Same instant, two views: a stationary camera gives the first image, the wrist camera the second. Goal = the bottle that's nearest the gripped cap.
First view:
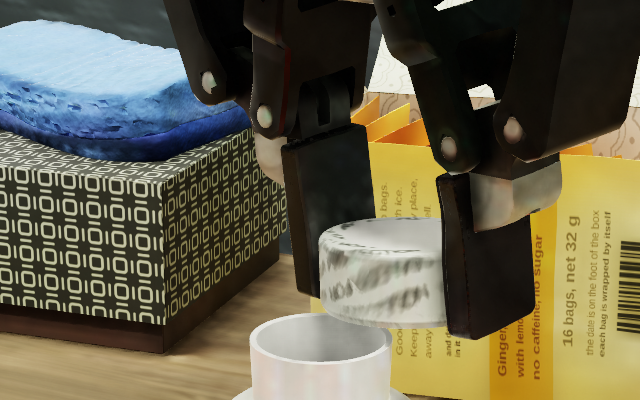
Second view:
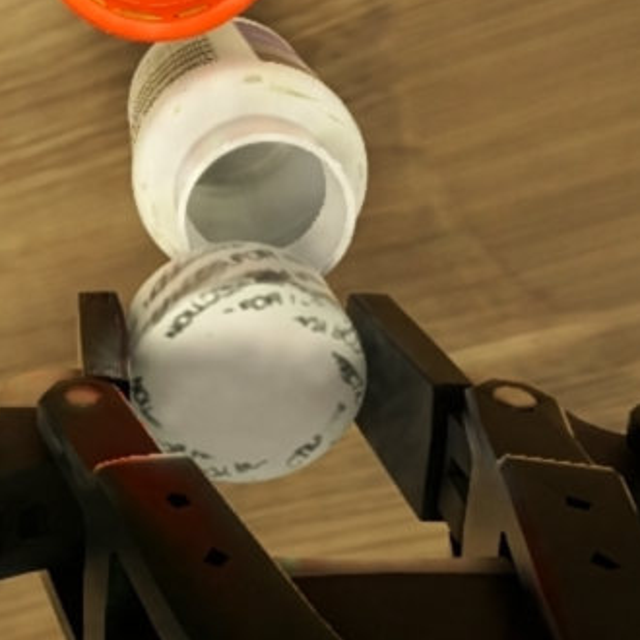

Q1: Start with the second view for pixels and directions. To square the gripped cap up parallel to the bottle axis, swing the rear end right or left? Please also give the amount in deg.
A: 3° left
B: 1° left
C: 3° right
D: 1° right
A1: A
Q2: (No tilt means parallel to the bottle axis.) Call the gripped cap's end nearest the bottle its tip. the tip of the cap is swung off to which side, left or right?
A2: left
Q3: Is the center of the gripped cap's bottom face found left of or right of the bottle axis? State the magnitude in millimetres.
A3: left, 12.2 mm
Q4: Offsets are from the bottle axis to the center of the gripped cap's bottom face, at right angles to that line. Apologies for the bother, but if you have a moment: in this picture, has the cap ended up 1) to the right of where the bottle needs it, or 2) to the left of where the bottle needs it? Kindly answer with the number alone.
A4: 2
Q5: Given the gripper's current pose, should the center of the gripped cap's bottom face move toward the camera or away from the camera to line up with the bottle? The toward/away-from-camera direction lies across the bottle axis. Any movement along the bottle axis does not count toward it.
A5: toward
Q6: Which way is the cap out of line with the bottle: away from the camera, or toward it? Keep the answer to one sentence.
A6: It is out of line away from the camera.
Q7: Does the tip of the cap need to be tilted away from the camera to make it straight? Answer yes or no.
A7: yes
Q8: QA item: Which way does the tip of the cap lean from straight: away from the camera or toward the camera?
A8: The tip leans 4° toward the camera.
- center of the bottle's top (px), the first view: (321, 337)
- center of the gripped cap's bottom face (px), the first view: (407, 308)
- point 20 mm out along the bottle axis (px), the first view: (320, 250)
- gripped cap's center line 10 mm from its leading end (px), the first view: (407, 264)
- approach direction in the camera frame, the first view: [0.00, 0.96, 0.29]
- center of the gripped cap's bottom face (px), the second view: (229, 333)
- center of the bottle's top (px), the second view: (265, 218)
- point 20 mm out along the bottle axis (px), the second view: (286, 266)
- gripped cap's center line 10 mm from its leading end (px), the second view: (240, 365)
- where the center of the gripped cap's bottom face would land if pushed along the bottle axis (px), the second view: (227, 325)
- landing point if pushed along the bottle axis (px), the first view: (407, 319)
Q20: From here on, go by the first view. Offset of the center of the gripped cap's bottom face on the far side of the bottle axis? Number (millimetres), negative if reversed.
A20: 11.1
